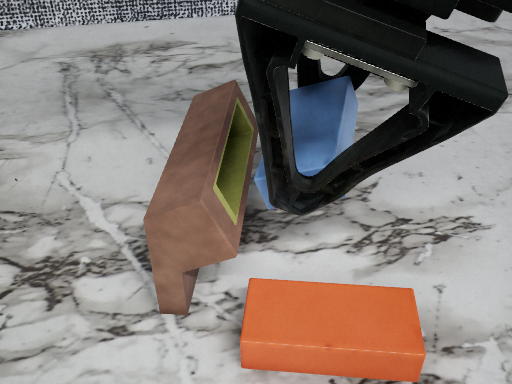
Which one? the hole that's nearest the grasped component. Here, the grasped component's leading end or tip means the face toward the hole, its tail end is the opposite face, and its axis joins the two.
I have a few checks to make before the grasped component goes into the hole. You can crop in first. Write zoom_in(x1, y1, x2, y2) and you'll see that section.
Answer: zoom_in(140, 50, 380, 290)
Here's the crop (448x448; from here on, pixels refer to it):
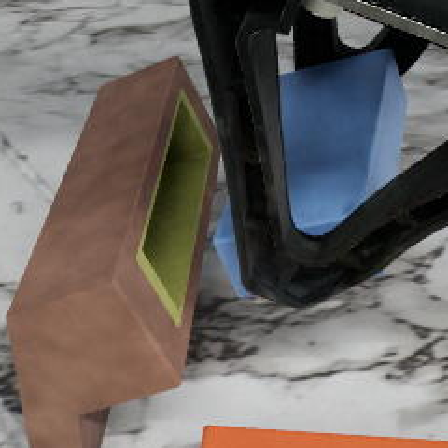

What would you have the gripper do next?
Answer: Swing the grasped component's tail end 7 deg up in the image and 6 deg away from the camera, pivoting on its leading end. Shift the grasped component 2.0 mm up in the image. Then slide it straight in.
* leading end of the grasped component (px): [255, 178]
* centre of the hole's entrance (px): [180, 194]
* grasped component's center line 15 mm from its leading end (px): [323, 164]
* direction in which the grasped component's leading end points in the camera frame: [-0.90, 0.15, 0.41]
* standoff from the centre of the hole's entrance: 16.8 mm
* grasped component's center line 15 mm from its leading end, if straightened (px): [322, 154]
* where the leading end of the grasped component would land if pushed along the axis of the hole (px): [183, 203]
